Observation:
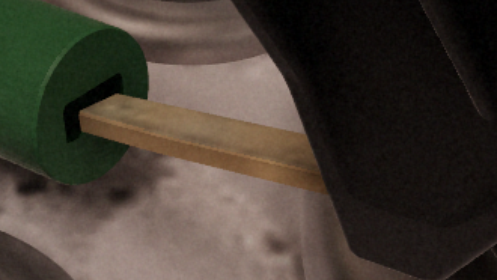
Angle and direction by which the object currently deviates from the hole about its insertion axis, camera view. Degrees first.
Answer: 6° clockwise

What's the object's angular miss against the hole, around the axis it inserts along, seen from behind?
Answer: 6 degrees clockwise

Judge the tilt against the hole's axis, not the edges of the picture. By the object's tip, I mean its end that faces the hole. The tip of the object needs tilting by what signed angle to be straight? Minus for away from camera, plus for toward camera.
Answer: +6°

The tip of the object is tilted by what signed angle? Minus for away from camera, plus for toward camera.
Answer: -6°

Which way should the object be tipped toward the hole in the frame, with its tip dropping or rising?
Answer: rising

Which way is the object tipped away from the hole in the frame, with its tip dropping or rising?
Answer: dropping
